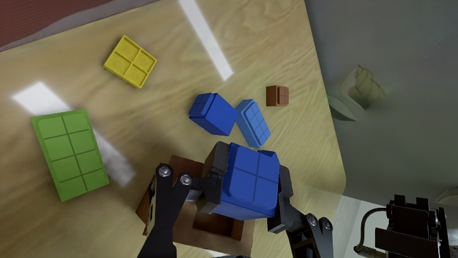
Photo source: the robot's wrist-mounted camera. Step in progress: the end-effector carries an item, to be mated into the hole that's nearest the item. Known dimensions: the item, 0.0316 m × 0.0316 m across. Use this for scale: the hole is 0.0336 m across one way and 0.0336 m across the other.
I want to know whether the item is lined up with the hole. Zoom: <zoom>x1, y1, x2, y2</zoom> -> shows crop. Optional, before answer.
<zoom>160, 78, 340, 258</zoom>
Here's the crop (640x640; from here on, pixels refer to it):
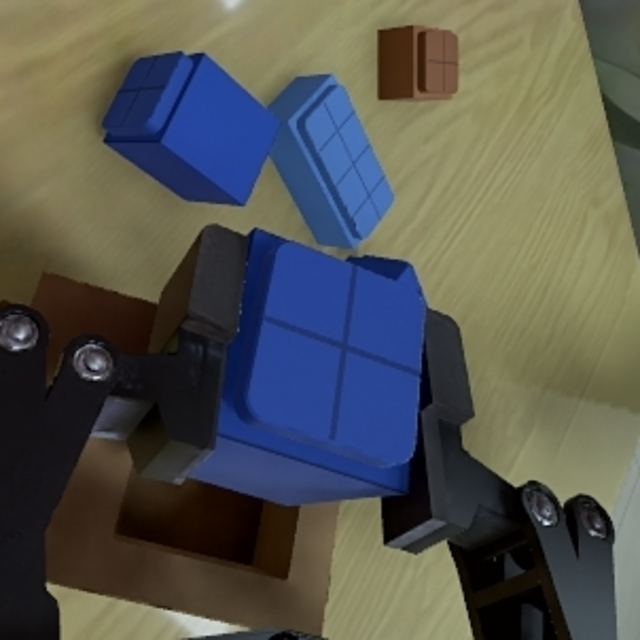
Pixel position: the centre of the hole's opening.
(222, 463)
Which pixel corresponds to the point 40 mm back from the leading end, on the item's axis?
(333, 351)
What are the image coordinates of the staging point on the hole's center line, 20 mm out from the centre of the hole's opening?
(248, 459)
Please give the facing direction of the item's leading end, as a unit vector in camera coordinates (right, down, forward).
[-0.39, 0.43, 0.82]
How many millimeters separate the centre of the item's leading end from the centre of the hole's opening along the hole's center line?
Hard to tell from nearly end-on: probably 0 to 11 mm. A look from the side would settle it.
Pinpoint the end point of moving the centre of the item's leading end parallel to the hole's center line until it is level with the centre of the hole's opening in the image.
(226, 400)
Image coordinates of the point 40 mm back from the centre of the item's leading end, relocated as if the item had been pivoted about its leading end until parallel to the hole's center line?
(297, 366)
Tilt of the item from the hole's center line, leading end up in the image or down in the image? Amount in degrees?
Down, 3.4 degrees
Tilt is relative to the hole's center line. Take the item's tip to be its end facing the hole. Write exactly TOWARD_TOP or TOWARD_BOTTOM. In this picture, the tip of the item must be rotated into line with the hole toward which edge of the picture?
TOWARD_TOP
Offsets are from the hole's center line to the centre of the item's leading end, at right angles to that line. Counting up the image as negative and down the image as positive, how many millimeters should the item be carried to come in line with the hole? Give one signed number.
+11.5 mm
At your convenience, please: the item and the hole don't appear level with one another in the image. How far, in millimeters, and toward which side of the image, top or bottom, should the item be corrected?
Toward the bottom, 11.5 mm
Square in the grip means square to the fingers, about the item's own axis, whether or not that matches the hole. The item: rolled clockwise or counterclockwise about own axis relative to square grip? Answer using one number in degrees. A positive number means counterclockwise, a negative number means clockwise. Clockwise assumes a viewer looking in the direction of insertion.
-0.1
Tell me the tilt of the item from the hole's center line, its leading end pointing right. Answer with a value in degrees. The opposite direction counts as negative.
-8.4
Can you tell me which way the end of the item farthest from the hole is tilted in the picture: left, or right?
Right
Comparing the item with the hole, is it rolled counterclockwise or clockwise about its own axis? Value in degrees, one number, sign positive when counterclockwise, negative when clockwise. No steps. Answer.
-1.2
